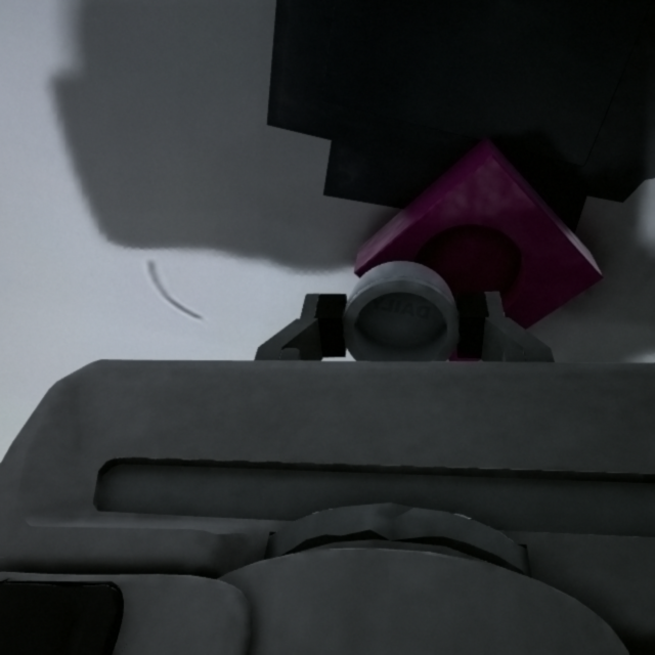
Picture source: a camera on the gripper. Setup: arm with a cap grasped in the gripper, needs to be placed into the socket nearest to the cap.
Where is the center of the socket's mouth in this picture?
(467, 276)
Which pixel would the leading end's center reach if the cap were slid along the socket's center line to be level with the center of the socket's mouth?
(401, 285)
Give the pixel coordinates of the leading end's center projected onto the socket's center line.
(469, 296)
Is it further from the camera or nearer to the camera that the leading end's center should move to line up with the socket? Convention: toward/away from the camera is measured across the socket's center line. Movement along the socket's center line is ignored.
nearer
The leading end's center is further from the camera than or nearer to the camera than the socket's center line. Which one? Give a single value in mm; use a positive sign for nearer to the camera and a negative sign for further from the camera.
-2.6
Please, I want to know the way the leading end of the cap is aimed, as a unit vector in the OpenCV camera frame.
[0.12, -0.53, 0.84]
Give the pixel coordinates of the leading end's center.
(400, 305)
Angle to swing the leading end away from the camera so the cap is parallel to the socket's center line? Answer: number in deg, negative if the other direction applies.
-1
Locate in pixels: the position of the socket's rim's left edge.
(410, 279)
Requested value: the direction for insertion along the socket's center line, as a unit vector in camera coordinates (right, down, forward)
[0.13, -0.55, 0.83]
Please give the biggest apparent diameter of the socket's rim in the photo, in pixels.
116 px
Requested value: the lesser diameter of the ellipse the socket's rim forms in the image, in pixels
98 px
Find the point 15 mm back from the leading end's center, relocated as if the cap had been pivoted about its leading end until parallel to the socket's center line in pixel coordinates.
(399, 327)
